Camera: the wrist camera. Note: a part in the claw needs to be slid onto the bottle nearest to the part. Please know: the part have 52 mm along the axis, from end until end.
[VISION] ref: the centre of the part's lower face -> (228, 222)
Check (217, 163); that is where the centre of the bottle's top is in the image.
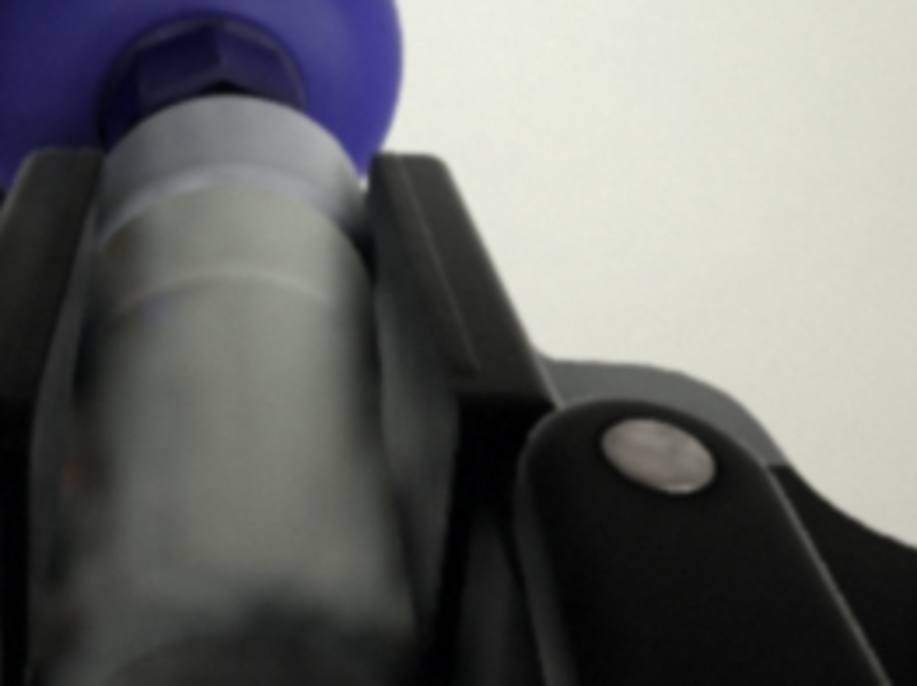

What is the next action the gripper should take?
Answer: Swing the part's tail end 7° to the right and 3° further from the camera, pivoting on its leading end. Move the part 3.7 mm nearer to the camera. Then slide it straight on.

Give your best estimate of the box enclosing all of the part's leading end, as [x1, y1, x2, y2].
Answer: [88, 93, 366, 340]

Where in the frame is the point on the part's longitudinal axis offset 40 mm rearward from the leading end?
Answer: (228, 568)

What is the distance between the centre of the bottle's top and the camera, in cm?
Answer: 10.5 cm

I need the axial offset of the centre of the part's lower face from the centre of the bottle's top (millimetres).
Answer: 4.5 mm

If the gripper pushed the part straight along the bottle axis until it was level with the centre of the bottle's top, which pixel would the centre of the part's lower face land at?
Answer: (221, 198)

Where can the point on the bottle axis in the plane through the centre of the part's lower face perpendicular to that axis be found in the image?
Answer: (223, 185)
